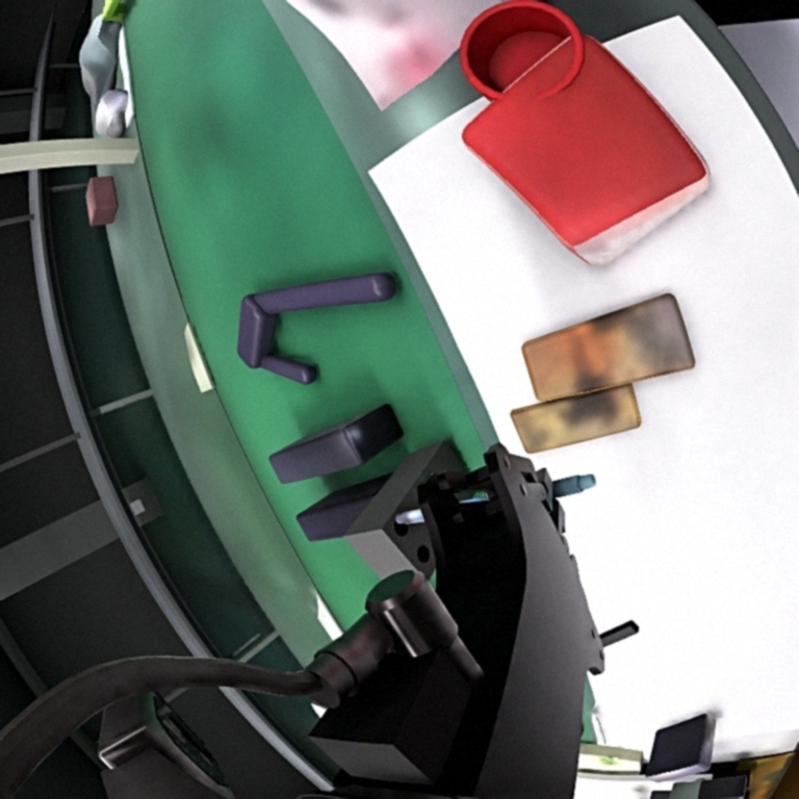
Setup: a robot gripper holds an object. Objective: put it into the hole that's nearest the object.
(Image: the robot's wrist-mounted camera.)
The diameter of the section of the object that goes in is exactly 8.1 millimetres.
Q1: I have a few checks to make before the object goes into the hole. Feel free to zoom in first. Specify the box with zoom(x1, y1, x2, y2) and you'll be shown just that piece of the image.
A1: zoom(350, 460, 460, 570)
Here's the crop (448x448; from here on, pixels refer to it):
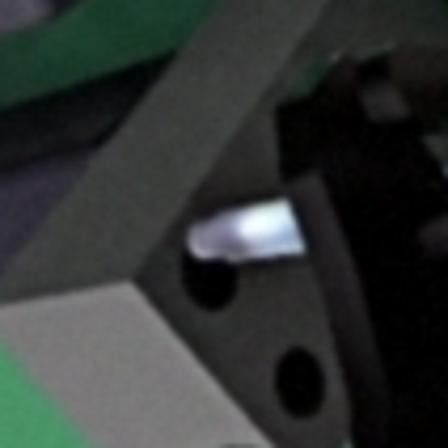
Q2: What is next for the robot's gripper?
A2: Tilt the object's tail end 3° up in the image and 5° farther from the camera, pivoting on its leading end. Shift the object 5.8 mm down in the image and 4.2 mm farther from the camera. Then guide it straight in.
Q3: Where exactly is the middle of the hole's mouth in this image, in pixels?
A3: [209, 274]
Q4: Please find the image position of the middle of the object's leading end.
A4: [202, 239]
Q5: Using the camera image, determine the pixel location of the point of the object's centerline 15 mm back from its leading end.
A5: [263, 230]
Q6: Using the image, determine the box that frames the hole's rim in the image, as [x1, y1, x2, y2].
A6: [181, 237, 237, 311]
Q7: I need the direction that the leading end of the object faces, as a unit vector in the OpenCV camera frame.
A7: [-0.62, 0.32, 0.71]
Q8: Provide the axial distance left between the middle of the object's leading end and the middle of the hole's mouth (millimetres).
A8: 4.4
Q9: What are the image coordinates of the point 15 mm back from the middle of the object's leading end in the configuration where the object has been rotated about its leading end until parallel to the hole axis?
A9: [268, 223]
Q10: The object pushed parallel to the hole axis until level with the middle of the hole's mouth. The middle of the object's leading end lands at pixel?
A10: [183, 243]
